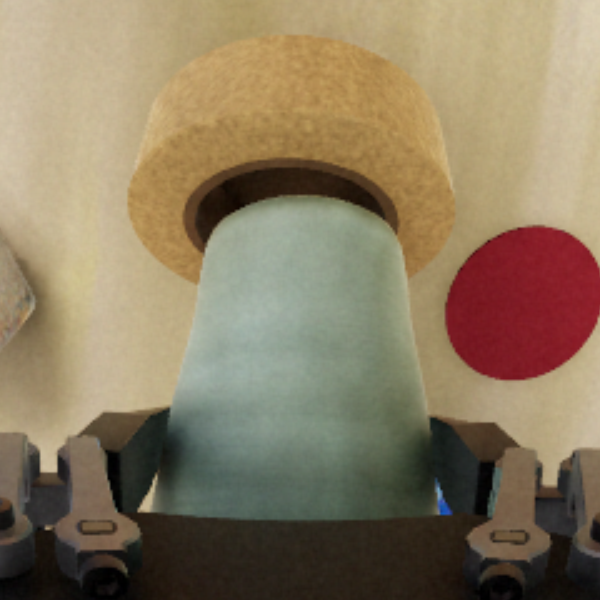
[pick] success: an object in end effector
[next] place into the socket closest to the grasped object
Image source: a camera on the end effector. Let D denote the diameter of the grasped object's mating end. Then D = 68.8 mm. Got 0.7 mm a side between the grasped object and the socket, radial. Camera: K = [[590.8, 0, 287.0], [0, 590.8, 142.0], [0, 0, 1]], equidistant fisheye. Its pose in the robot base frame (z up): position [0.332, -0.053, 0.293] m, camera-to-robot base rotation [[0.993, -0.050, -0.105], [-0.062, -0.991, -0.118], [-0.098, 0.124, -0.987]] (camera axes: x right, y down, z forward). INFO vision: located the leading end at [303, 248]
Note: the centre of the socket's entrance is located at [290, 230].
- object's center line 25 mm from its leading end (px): [302, 312]
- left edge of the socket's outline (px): [195, 226]
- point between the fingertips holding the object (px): [298, 418]
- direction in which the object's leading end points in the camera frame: [0.04, -0.73, 0.69]
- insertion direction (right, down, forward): [0.04, -0.72, 0.69]
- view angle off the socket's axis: 55°
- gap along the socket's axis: 12.5 mm
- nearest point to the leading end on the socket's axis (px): [289, 258]
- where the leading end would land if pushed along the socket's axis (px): [304, 218]

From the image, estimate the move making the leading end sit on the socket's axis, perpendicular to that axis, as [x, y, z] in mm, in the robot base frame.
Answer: [-5.8, -5.1, -4.1]

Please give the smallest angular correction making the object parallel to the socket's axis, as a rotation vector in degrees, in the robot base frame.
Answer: [-1, 0, 0]

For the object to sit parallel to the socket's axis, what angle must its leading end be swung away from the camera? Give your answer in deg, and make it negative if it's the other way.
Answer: 1

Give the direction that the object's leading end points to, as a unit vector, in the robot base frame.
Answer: [0.00, 0.64, -0.77]

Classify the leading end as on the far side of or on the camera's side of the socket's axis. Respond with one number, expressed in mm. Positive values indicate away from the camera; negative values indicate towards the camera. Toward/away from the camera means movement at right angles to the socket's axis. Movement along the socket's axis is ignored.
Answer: -7.1

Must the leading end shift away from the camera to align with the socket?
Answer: yes
